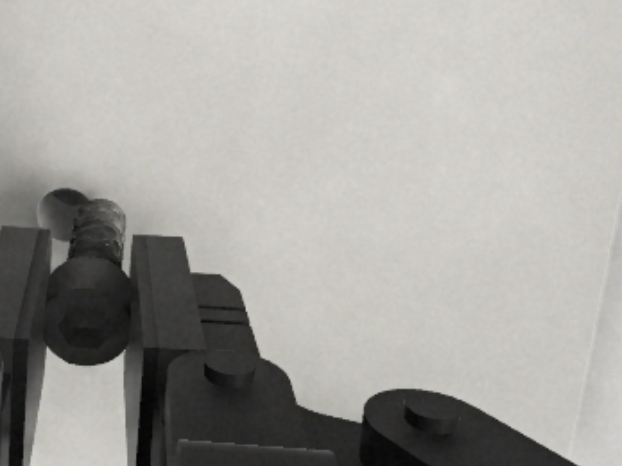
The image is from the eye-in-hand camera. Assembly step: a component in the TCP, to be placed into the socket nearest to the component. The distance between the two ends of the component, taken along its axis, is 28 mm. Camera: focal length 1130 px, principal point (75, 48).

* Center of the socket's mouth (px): (65, 215)
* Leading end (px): (100, 220)
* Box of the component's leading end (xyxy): [74, 197, 126, 243]
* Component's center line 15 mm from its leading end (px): (92, 274)
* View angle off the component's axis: 30 degrees
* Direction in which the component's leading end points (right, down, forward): [0.09, -0.36, 0.93]
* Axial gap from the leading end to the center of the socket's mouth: 4 mm
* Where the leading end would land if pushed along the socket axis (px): (102, 209)
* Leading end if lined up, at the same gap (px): (63, 226)
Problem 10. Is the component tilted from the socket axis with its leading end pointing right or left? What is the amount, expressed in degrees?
1 degree left
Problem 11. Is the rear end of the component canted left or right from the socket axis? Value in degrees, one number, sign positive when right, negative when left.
1
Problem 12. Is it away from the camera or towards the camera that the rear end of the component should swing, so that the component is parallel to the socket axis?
Towards
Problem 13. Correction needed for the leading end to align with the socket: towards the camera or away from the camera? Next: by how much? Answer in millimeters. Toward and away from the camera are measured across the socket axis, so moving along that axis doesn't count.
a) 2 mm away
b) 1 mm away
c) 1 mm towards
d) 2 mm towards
a
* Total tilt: 5 degrees
